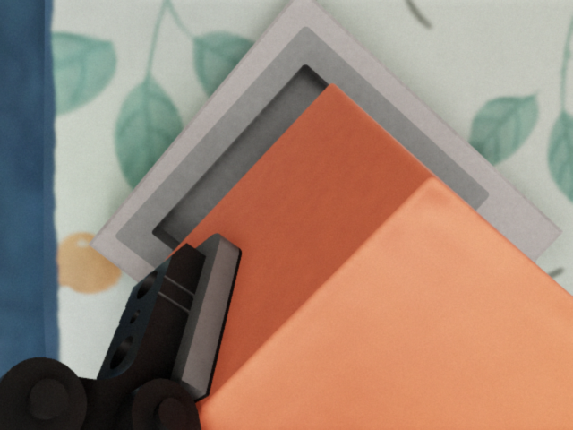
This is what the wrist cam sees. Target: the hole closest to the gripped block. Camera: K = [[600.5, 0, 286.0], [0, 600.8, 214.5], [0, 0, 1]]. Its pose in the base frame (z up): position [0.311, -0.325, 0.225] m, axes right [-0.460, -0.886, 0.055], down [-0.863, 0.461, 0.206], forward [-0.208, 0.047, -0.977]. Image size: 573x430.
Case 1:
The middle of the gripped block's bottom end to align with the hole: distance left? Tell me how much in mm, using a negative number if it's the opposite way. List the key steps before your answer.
Leading end at (322, 252), hole at (304, 215)
Gap along the axis ≈ 35.7 mm
Pushed straight in, it lands at (310, 223)
Its miss has a component of 6.7 px right
Scale that way ≈ 2.96 px/mm
Offset = 6.7 / 2.96 = 2.3 mm
Final answer: 2.3
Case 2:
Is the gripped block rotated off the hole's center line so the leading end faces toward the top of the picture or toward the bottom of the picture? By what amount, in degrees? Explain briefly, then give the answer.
Leading end at (322, 252)
50 mm back along its center line: (378, 366)
If it were straight, that would be at (351, 319)
The difference has a component of 50.7 px toward the bottom of the picture
At about 4.65 px/mm, that's 50.7 / 4.65 = 10.9 mm
Its rear end leans asin(10.9 / 50) = 13° that way, so its leading end points toward the top of the picture
Final answer: Up, 13 deg
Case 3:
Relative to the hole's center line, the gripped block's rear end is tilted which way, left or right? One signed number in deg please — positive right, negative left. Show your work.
Leading end at (322, 252)
50 mm back along its center line: (378, 366)
If it were straight, that would be at (351, 319)
The difference has a component of 29.5 px right
At about 4.93 px/mm, that's 29.5 / 4.93 = 6.0 mm
Its rear end leans asin(6.0 / 50) = 7° that way, so its leading end points left
Final answer: 7
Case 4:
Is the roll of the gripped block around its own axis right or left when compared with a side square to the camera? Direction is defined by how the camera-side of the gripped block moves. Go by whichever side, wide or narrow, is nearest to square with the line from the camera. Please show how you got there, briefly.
Across its leading end, its midline runs from (240, 340) to (413, 155)
Square to the camera, that would run from (207, 308) to (440, 195)
So it's rolled about 24° left
Final answer: Left
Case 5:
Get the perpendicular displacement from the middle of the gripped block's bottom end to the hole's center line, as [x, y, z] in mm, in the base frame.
[3.6, 0.7, 0.0]
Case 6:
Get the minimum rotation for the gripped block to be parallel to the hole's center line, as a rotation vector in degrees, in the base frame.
[0, 14, 0]
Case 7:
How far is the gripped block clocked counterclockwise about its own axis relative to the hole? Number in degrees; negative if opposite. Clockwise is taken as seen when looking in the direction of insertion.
1
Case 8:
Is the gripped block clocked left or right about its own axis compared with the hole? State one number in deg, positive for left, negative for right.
1
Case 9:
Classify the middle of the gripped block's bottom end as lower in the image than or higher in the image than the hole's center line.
Lower
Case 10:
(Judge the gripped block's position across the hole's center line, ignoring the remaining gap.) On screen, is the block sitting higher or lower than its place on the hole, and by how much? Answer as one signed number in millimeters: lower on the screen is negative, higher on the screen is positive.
-2.9 mm
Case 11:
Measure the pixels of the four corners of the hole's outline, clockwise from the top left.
(299, 57), (455, 198), (309, 358), (151, 233)
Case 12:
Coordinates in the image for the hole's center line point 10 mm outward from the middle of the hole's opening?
(306, 221)
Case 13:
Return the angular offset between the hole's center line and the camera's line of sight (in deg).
13 deg
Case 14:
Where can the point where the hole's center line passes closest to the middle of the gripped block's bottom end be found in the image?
(315, 242)
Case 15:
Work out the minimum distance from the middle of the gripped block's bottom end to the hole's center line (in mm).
3.7 mm
